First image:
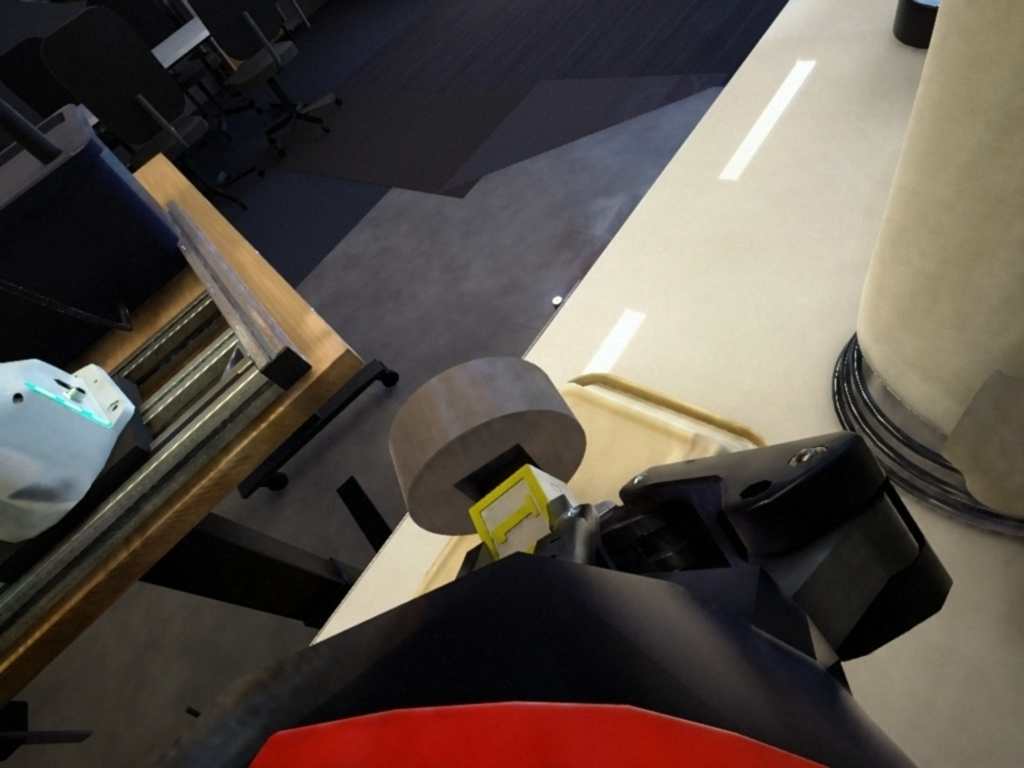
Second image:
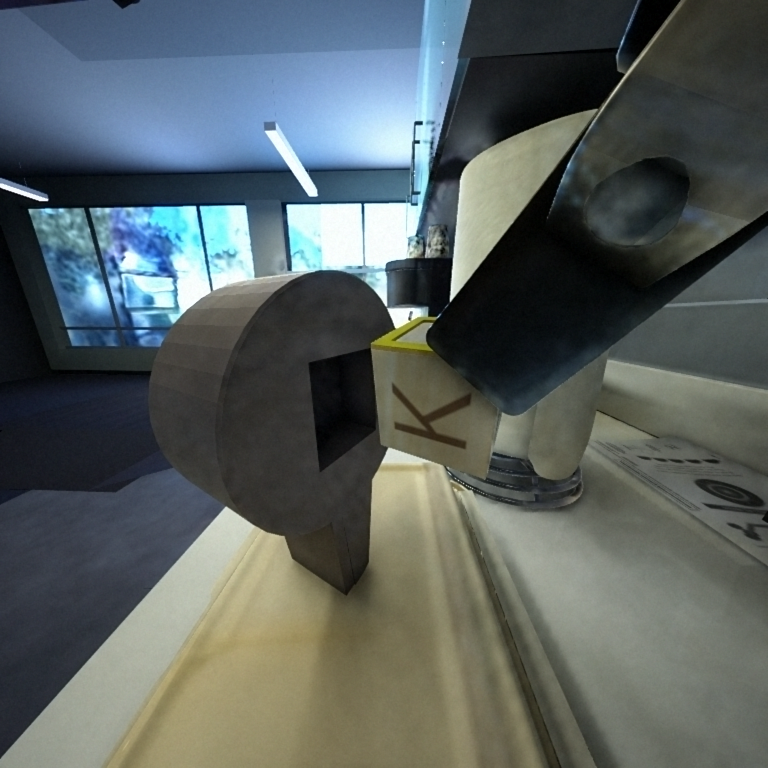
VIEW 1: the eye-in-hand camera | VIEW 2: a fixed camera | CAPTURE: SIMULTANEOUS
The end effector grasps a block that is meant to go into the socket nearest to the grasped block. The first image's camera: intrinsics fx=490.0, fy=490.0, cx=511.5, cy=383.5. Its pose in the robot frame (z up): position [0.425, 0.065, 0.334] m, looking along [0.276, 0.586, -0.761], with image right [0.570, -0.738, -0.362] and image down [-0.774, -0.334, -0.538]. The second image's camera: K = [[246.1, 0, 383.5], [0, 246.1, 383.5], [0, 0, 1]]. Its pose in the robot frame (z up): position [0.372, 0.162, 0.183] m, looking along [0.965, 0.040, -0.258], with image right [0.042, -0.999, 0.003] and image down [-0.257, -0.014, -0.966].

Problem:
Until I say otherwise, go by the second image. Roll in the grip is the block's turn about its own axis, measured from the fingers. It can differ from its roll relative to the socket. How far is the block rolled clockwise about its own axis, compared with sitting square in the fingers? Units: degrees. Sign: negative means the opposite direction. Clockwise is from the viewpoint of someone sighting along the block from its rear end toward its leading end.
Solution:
-14
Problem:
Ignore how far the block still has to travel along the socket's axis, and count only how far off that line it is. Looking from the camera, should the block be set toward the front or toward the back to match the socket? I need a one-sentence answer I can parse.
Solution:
It should be set toward the front.
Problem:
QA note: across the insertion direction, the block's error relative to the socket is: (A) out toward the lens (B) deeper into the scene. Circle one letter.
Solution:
B
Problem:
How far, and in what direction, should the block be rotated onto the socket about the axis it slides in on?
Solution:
11 degrees clockwise
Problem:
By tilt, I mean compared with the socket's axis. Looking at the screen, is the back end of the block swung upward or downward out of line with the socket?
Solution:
downward
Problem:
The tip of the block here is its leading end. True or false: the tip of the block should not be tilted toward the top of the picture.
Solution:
True
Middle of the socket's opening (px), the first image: (502, 479)
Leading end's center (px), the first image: (519, 495)
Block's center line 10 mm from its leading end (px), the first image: (530, 517)
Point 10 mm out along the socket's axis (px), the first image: (511, 498)
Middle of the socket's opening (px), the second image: (349, 403)
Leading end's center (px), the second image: (399, 377)
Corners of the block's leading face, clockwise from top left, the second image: (369, 343), (417, 316), (418, 398), (380, 445)
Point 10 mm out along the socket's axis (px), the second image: (374, 409)
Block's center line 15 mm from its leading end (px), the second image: (448, 386)
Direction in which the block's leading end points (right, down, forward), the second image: [-0.87, -0.17, 0.47]
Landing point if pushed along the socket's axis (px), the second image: (357, 371)
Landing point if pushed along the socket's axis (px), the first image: (503, 464)
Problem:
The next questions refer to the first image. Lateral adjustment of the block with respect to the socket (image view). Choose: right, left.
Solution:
Left
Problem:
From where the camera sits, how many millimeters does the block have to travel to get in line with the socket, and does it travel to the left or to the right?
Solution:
3.3 mm, to the left
